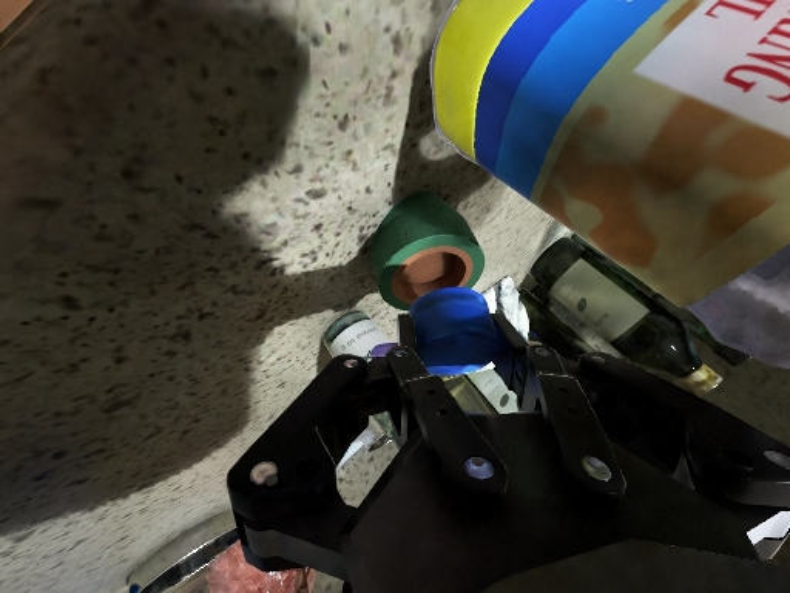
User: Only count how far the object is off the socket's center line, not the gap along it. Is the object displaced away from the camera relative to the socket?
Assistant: No
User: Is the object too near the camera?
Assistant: Yes
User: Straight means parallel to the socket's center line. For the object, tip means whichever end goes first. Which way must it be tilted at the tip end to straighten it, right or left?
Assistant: left
